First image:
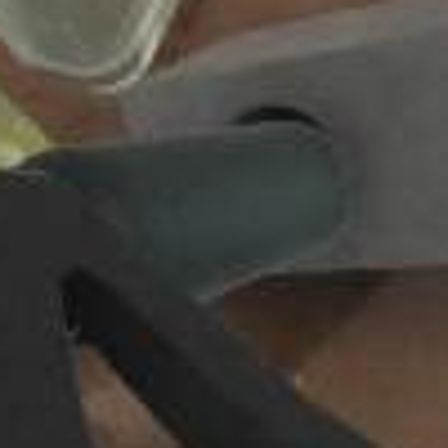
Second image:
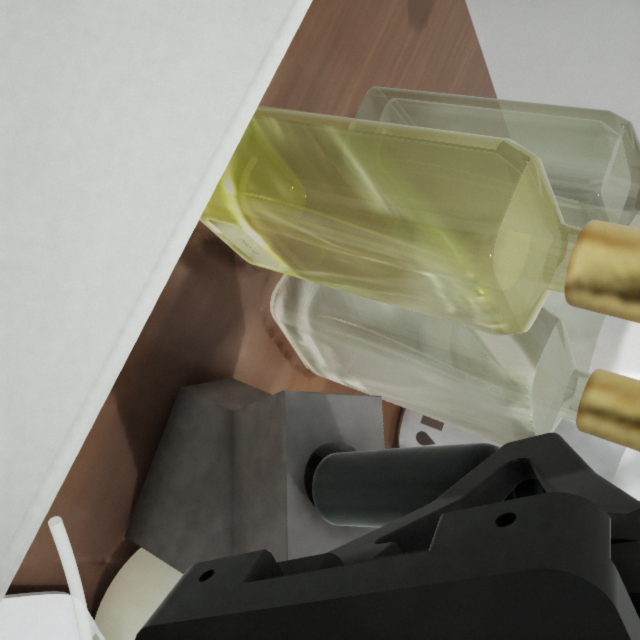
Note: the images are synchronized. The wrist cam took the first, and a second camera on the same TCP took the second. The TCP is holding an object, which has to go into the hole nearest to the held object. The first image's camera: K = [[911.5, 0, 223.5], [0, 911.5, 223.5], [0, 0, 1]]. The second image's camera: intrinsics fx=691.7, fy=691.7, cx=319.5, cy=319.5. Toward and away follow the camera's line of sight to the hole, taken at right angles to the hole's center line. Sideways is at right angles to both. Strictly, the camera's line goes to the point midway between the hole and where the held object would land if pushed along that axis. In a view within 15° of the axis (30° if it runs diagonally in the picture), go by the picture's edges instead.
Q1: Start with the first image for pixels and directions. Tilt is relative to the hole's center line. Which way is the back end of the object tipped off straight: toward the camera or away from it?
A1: The back end is tipped toward the camera.

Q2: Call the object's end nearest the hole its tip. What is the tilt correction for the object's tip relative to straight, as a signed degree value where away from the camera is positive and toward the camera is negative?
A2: -9°

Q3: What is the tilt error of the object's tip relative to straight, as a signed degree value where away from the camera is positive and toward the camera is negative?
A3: +9°

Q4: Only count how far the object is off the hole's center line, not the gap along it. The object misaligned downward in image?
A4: Yes

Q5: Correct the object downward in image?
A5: No

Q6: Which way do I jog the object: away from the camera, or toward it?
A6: away

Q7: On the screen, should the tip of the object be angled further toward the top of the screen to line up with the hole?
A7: Yes

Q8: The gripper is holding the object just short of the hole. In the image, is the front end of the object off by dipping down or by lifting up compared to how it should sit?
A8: down

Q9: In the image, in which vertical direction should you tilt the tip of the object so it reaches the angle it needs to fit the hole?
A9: Up
